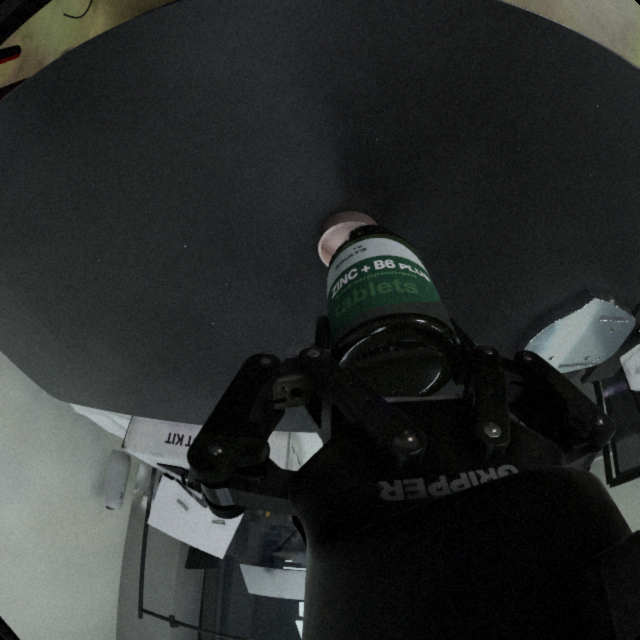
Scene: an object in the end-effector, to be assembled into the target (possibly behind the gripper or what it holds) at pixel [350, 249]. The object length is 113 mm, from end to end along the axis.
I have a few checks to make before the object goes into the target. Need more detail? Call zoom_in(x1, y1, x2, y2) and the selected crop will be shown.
zoom_in(170, 150, 500, 480)
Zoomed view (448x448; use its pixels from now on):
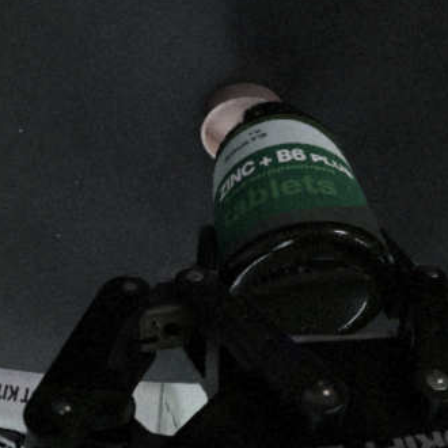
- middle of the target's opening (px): (245, 135)
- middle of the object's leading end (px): (271, 141)
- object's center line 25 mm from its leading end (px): (277, 165)
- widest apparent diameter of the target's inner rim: 81 px
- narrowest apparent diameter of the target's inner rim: 64 px
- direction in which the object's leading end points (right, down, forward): [0.02, -0.65, 0.76]
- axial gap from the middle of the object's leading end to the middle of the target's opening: 21 mm
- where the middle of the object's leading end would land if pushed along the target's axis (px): (268, 119)
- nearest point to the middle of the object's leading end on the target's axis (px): (247, 158)
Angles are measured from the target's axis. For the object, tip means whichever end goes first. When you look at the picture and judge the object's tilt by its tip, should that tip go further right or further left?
The tip should go further right.
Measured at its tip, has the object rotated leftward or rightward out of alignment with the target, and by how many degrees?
Leftward, 2°
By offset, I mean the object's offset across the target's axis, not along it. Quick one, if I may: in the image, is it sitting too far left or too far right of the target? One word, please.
right
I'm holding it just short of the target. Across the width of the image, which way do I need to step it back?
To the left.
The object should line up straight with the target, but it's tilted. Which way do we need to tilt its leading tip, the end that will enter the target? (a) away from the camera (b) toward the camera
b
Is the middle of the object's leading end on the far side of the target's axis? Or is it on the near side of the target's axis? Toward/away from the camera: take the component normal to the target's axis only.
near side
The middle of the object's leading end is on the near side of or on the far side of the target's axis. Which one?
near side
